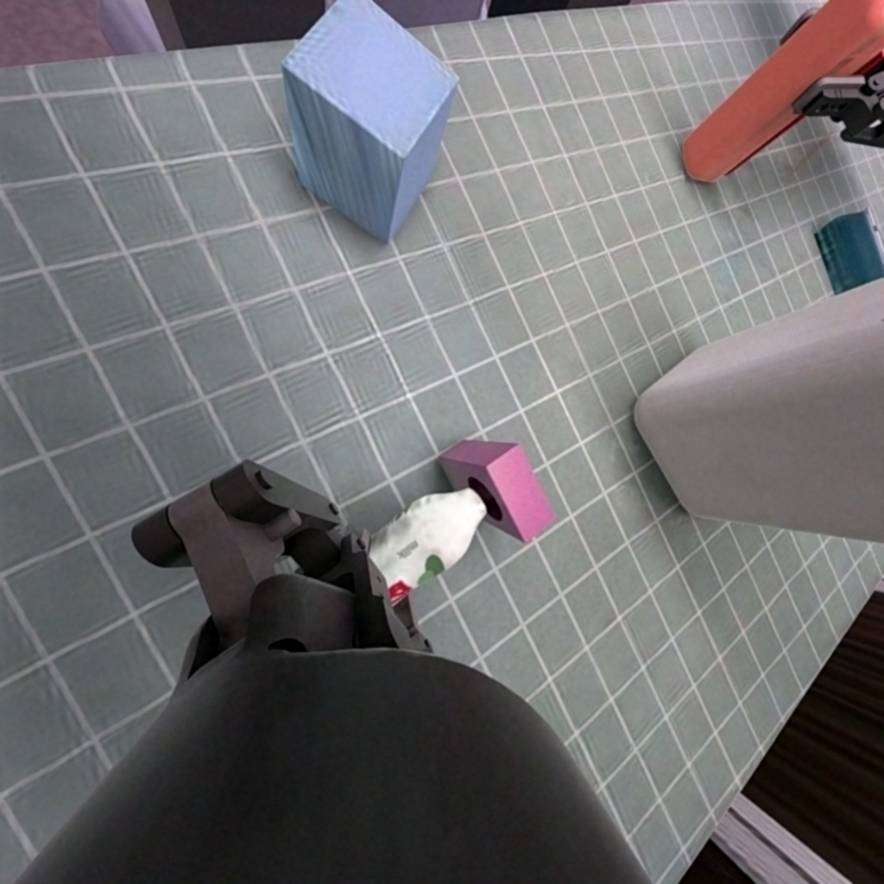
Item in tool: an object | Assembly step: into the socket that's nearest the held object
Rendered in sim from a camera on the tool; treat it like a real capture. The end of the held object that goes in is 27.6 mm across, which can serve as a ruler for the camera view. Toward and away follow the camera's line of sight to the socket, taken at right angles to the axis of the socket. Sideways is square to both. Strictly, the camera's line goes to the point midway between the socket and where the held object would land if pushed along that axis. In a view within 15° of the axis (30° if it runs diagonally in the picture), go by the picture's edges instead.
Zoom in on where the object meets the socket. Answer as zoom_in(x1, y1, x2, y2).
zoom_in(350, 430, 520, 600)
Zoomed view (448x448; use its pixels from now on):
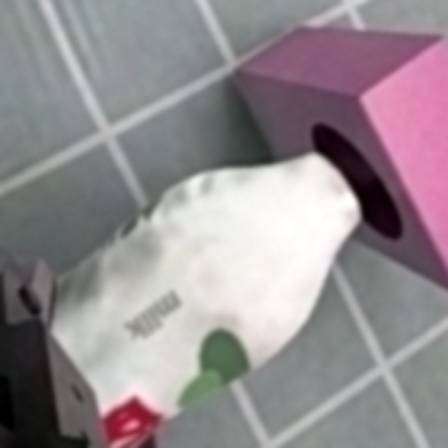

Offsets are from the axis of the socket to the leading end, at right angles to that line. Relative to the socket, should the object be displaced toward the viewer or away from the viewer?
Away from the viewer

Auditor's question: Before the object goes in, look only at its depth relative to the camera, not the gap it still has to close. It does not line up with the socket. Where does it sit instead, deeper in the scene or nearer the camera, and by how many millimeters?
Nearer the camera, 8.0 mm

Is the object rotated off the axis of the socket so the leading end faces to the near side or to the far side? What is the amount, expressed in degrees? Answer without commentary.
near side, 3.7 degrees

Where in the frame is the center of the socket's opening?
(354, 181)

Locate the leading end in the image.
(337, 184)

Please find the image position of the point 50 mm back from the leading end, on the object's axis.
(139, 328)

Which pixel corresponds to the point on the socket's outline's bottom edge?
(398, 240)

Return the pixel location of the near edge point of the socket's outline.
(373, 168)

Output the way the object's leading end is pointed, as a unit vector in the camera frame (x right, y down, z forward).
[0.82, -0.53, 0.23]

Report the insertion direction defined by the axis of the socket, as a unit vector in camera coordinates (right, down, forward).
[0.80, -0.52, 0.30]

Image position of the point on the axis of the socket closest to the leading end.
(333, 197)
